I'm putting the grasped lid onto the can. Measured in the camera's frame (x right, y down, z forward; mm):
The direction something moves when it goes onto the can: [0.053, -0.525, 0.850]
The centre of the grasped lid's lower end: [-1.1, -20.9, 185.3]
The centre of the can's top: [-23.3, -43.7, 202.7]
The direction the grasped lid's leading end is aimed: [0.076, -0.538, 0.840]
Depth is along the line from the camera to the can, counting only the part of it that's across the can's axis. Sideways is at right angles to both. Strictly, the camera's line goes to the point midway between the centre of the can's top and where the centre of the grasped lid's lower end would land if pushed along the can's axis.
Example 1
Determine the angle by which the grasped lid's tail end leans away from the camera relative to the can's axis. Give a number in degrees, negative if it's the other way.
1
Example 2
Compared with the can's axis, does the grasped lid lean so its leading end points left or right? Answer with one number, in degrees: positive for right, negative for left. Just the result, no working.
1
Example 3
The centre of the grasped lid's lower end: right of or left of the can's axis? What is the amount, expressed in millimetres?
Right, 25.5 mm
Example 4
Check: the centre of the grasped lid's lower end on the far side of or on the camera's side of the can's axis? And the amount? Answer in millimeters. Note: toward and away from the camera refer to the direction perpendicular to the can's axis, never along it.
Far side, 3.2 mm
